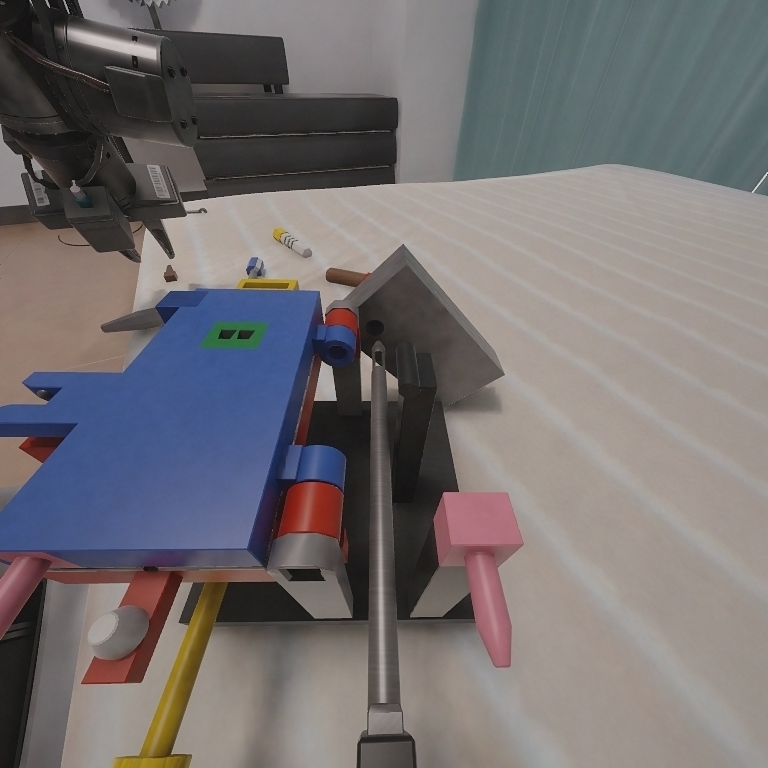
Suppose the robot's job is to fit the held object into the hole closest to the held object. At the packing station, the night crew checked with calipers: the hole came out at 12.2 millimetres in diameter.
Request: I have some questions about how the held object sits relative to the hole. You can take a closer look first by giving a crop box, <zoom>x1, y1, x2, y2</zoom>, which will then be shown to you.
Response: <zoom>330, 290, 430, 390</zoom>
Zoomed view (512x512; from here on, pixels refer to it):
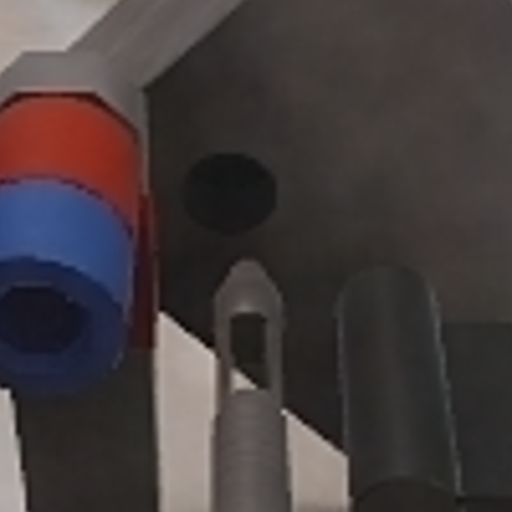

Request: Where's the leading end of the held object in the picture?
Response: [247, 271]

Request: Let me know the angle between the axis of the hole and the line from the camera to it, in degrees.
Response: 35°

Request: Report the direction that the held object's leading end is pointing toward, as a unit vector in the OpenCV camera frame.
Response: [-0.02, -0.68, 0.73]

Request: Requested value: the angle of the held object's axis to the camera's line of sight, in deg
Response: 35°

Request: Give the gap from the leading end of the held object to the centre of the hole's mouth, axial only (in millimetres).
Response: 16.4 mm

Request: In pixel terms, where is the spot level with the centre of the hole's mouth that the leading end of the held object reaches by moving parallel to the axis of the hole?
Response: [247, 190]

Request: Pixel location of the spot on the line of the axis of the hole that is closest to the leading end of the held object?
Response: [227, 274]

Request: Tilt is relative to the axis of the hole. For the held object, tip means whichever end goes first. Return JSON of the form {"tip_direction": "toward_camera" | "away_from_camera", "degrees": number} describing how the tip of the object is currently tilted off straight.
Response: {"tip_direction": "away_from_camera", "degrees": 2}

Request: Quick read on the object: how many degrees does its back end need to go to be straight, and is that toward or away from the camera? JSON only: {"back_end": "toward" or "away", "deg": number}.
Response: {"back_end": "away", "deg": 2}

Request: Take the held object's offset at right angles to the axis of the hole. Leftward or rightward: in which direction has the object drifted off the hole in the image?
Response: Rightward

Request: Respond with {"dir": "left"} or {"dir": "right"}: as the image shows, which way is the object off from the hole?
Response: {"dir": "right"}

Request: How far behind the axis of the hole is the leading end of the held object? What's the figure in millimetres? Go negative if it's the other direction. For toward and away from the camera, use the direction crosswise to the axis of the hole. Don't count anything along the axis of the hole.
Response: -0.6

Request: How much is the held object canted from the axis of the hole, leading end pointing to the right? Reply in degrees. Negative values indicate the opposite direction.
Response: -1
